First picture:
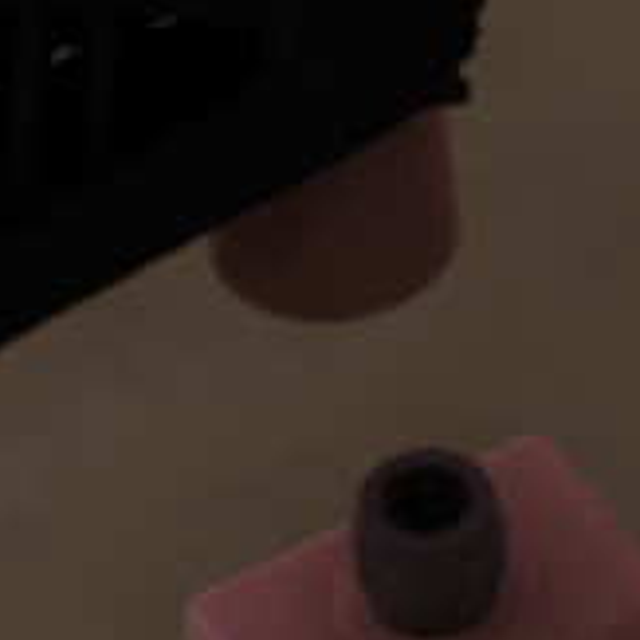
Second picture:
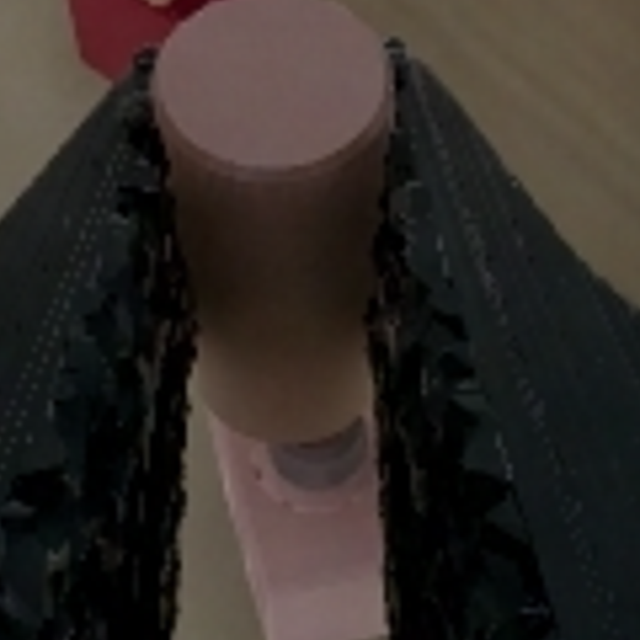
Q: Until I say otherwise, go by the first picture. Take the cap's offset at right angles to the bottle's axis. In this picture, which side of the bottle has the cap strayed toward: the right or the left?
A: It has strayed toward the left.
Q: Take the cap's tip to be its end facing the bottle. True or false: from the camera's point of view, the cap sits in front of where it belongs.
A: False
